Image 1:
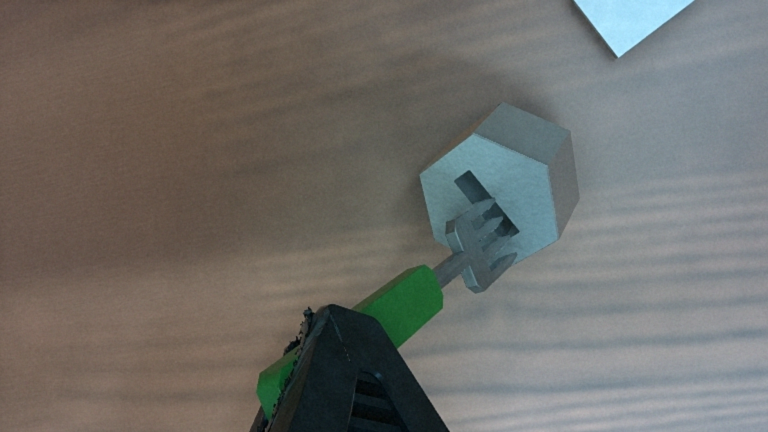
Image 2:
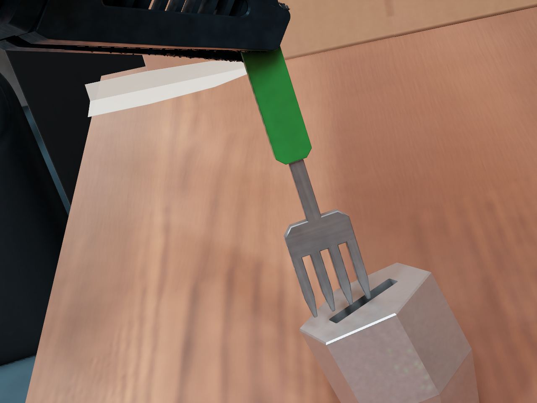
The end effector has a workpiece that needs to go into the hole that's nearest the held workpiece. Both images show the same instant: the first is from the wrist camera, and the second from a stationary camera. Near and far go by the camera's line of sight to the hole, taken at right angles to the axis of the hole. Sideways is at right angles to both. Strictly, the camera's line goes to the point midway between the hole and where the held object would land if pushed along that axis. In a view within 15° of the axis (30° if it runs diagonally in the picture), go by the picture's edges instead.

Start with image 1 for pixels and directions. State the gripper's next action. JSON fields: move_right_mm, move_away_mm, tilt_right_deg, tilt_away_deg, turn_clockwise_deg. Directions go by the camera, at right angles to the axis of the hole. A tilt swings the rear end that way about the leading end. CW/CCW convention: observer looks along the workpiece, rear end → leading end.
{"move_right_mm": -7.7, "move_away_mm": -1.6, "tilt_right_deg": 8, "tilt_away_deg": 7, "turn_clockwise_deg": -14}
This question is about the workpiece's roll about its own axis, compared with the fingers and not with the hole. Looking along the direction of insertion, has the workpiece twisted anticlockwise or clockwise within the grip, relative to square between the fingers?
clockwise
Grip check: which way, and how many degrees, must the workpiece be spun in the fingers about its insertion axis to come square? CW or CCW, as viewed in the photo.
CCW 20°
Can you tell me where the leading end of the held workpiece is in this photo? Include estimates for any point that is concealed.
(501, 227)
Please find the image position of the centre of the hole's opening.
(486, 206)
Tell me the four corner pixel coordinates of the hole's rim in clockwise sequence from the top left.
(453, 180), (469, 169), (520, 232), (503, 242)
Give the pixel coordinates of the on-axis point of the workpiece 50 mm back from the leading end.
(432, 282)
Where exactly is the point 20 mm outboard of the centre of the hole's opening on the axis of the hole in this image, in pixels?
(465, 235)
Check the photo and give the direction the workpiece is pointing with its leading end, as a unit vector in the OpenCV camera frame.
[0.49, -0.26, 0.83]
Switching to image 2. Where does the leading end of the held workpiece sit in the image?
(341, 306)
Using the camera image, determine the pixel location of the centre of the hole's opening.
(363, 300)
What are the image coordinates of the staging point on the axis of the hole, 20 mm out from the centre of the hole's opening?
(335, 250)
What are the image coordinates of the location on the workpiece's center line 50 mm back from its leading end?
(297, 165)
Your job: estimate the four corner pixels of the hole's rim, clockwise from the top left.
(328, 319), (389, 278), (398, 281), (336, 323)
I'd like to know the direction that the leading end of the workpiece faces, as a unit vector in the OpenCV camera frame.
[0.30, 0.92, 0.24]
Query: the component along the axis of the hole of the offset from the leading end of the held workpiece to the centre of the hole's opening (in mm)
2.9 mm
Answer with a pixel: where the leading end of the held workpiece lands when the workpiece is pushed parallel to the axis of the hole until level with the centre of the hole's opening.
(345, 313)
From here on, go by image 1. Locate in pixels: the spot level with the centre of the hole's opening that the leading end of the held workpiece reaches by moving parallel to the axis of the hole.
(504, 223)
